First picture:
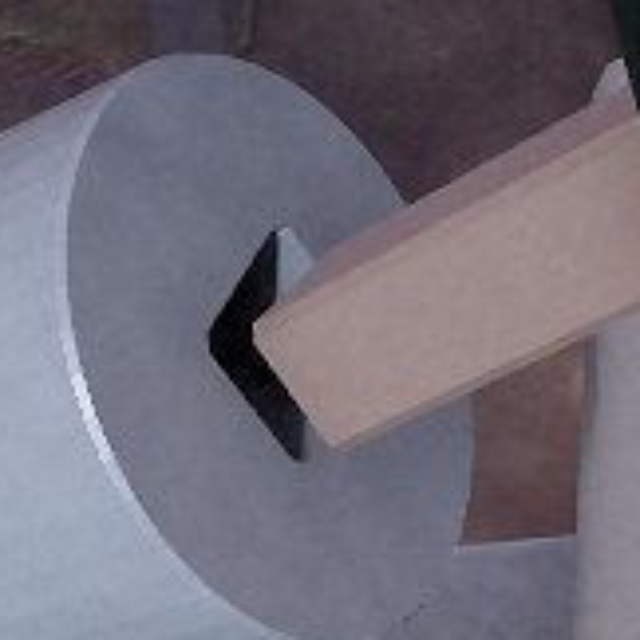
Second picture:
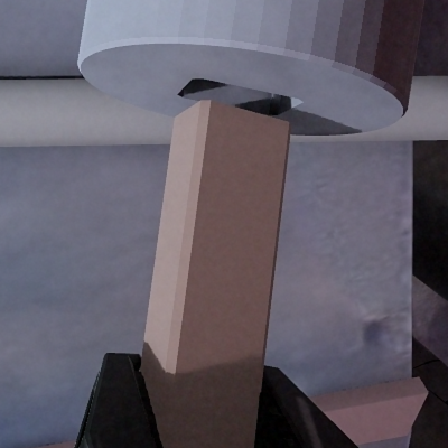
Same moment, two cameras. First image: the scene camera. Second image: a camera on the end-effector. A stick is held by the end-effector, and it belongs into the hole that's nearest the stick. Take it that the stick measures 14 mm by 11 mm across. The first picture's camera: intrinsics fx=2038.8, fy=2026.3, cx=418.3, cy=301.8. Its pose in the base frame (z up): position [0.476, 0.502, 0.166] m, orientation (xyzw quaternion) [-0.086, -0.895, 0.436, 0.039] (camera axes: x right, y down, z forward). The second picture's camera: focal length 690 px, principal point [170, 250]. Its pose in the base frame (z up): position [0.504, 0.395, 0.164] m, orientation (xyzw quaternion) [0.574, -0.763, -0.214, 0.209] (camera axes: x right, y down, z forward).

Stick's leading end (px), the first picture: [336, 348]
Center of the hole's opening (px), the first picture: [291, 341]
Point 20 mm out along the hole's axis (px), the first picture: [518, 259]
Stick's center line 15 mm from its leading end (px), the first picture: [491, 268]
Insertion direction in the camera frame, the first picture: [-0.79, 0.28, 0.54]
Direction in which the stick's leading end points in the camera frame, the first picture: [-0.72, 0.37, 0.59]
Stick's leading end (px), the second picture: [232, 121]
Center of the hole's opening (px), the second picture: [238, 98]
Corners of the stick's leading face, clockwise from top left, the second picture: [171, 118], [204, 98], [295, 123], [256, 140]
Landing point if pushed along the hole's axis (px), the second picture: [235, 101]
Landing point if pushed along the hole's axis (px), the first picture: [306, 358]
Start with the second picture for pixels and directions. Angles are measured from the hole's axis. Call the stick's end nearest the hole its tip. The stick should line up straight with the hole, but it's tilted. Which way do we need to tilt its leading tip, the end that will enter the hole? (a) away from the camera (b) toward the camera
b
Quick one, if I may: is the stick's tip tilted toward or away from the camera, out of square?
Away
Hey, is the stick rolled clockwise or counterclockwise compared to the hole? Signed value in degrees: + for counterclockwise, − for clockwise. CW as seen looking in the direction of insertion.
-11
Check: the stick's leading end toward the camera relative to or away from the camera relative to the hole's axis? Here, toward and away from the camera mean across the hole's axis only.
Away
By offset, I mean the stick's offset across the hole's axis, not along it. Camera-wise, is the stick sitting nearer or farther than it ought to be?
farther
